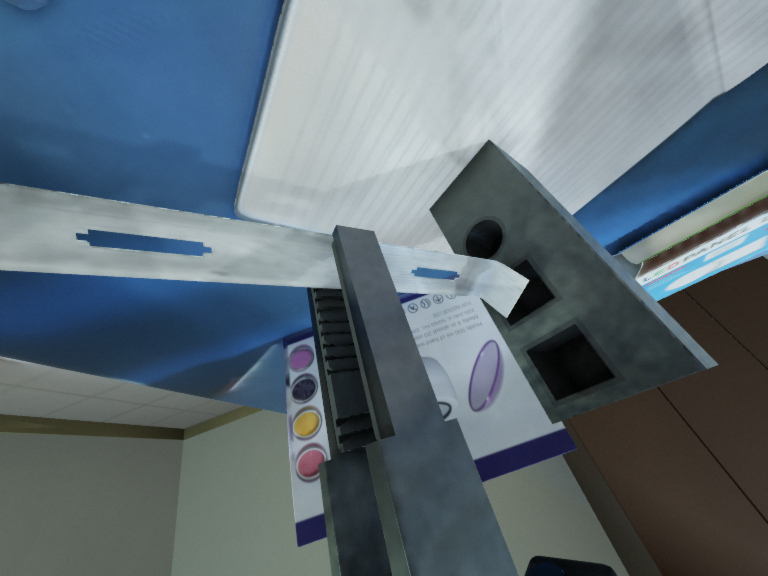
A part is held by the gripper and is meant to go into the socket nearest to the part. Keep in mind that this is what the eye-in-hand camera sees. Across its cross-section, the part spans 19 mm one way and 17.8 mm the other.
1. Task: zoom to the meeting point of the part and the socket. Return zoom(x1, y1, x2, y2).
zoom(340, 190, 550, 400)
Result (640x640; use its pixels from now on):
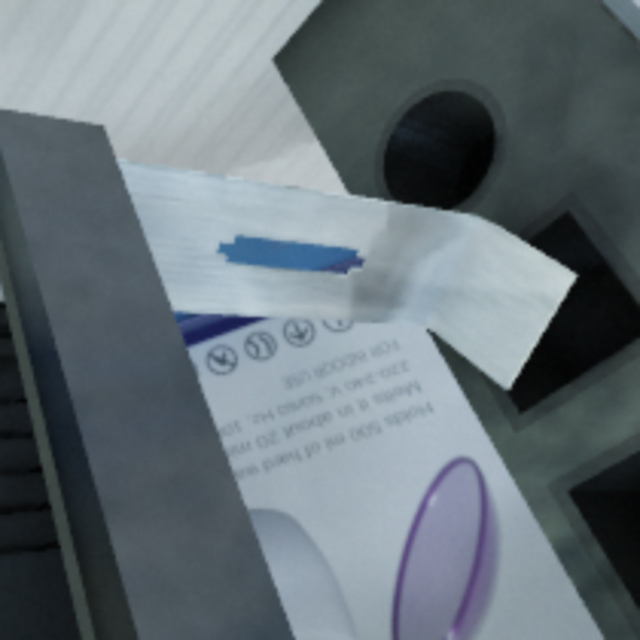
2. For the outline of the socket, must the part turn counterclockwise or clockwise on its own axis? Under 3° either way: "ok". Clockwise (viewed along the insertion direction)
Clockwise
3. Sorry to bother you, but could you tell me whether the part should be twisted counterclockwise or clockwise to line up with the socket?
Clockwise
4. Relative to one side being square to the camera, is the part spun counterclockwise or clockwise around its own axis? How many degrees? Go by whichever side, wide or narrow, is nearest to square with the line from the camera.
Clockwise, 27°
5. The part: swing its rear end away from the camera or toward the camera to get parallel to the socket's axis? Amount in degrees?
Toward, 5°
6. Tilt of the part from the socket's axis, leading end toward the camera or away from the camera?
Toward
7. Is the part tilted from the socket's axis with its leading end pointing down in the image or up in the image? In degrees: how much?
Up, 6°
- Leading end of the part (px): [495, 301]
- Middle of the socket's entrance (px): [544, 312]
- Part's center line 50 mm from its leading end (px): [222, 278]
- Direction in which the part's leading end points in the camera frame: [0.86, 0.05, 0.52]
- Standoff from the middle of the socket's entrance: 1.3 cm
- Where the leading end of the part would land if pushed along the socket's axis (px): [539, 311]
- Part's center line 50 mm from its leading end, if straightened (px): [257, 242]
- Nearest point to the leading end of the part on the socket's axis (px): [500, 302]
